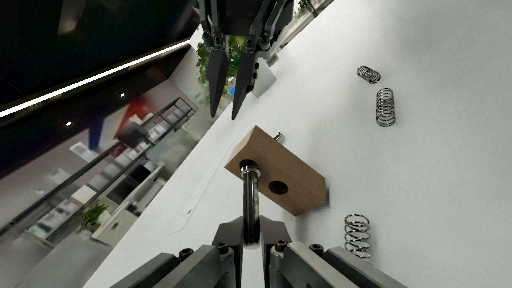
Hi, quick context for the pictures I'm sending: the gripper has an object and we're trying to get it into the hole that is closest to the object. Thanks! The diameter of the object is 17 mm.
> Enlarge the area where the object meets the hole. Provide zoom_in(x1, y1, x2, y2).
zoom_in(170, 150, 280, 260)
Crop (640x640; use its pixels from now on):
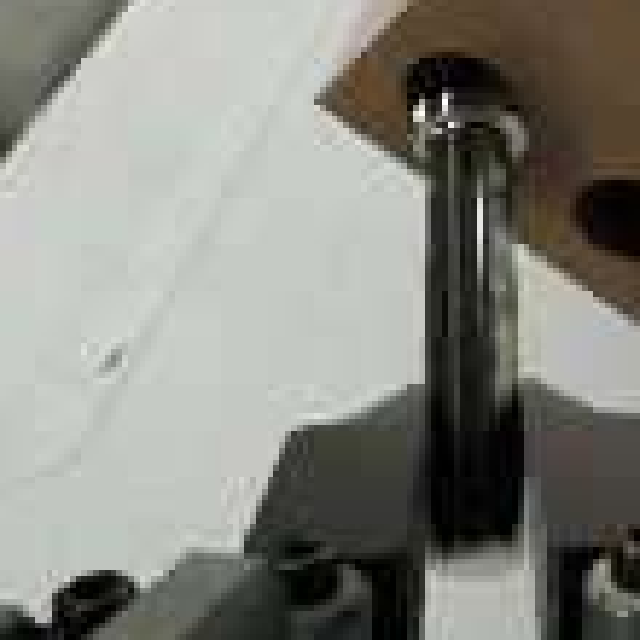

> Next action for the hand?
Swing the object's rear end 18° left and 7° towards the camera, pivoting on its leading end. Shift the object 0.20 cm left and 0.11 cm away from the camera. Then push it straight in.

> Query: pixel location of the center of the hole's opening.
[460, 100]

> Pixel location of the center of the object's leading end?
[467, 121]

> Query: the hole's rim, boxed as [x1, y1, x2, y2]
[402, 53, 520, 145]

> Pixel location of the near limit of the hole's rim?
[476, 59]

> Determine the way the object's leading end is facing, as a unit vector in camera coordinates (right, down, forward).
[-0.03, -0.75, 0.66]

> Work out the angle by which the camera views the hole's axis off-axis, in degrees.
46°

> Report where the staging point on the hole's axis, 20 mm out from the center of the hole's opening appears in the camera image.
[420, 202]

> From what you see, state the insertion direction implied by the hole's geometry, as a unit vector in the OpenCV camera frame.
[0.24, -0.59, 0.77]

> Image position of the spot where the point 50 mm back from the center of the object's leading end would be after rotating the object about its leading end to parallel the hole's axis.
[346, 436]

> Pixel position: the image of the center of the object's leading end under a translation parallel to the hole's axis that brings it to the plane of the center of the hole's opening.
[475, 100]

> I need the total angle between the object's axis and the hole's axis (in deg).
20°
